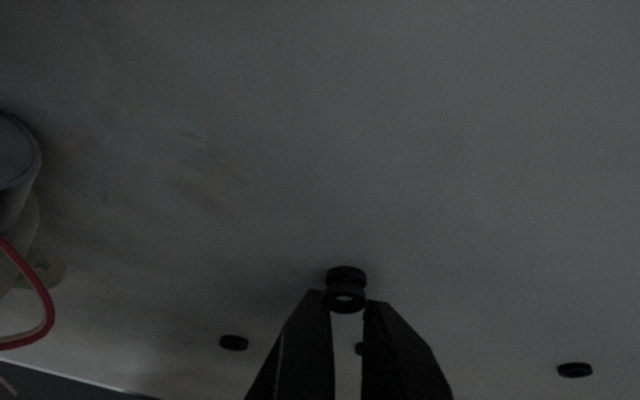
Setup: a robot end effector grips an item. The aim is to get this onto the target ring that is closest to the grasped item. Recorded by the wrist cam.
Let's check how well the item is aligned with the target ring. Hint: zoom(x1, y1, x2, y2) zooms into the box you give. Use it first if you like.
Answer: zoom(290, 240, 390, 340)
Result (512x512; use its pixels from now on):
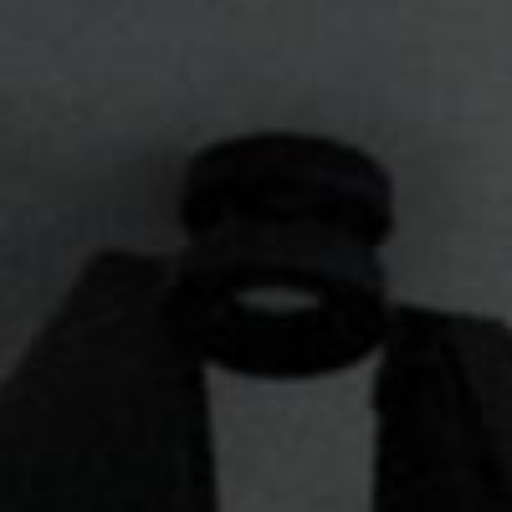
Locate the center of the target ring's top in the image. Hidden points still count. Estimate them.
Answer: (284, 224)
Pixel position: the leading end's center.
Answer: (278, 279)
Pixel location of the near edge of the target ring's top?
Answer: (287, 172)
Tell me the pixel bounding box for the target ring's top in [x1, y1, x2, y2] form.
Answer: [178, 172, 394, 273]
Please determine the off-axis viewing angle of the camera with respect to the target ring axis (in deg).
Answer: 63°
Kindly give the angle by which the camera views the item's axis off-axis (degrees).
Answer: 58°
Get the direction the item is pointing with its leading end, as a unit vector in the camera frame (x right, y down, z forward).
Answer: [0.06, -0.71, 0.71]
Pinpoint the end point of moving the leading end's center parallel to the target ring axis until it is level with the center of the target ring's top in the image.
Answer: (281, 208)
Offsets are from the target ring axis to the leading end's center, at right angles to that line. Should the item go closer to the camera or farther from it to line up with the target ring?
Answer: Farther
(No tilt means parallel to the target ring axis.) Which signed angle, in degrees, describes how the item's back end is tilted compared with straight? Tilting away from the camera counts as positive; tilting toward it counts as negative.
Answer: -7°
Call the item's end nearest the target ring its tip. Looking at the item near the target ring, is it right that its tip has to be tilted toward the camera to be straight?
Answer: Yes
